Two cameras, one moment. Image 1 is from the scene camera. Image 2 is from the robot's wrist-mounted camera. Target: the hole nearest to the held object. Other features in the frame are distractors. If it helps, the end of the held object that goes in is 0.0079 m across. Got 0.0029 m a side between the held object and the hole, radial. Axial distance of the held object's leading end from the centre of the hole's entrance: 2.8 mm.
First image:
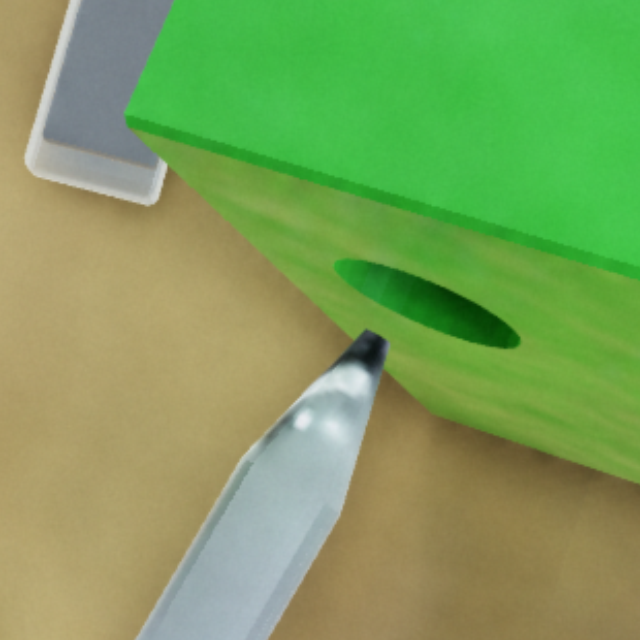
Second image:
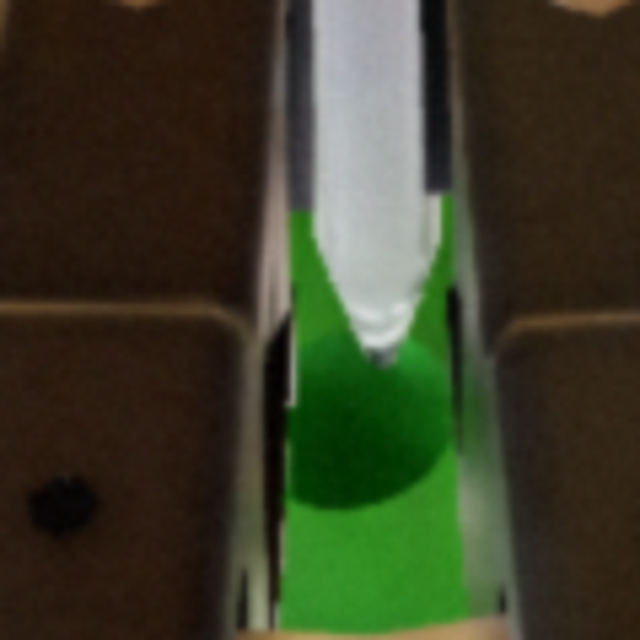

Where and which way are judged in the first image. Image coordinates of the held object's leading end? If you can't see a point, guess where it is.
(377, 336)
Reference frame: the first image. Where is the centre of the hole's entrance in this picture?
(427, 304)
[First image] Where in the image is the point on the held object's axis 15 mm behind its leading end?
(270, 524)
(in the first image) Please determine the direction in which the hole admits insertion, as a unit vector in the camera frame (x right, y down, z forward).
[0.38, -0.92, 0.10]
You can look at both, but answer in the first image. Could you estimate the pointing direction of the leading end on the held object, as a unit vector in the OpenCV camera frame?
[0.49, -0.87, 0.03]
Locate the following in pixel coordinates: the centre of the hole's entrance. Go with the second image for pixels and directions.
(351, 418)
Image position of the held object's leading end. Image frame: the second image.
(382, 355)
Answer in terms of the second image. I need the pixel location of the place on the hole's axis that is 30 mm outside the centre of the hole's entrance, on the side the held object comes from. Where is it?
(273, 131)
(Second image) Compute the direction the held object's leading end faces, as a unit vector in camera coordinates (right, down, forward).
[0.01, 0.75, 0.66]
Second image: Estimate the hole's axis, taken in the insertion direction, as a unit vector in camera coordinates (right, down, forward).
[0.13, 0.70, 0.71]
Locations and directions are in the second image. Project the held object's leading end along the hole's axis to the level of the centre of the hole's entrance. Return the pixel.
(388, 379)
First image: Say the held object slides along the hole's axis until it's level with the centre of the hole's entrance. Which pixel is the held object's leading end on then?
(393, 299)
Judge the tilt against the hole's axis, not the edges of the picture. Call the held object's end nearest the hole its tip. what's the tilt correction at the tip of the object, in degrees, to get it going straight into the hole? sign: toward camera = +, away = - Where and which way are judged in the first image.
-5°
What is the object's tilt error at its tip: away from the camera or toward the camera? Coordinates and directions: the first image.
The tip is off by 5° toward the camera.
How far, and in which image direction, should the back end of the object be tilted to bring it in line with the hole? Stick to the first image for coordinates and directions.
7° to the right
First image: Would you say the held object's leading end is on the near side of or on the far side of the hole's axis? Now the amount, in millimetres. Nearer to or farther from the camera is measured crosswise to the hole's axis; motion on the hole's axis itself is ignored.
Far side, 2.8 mm
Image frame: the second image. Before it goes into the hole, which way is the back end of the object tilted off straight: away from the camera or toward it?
The back end is tilted 3° away from the camera.
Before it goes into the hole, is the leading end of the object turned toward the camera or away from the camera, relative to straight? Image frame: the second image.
toward
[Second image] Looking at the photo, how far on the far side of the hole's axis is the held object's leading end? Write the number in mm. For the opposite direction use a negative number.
2.1
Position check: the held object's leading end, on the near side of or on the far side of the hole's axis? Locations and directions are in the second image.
Far side
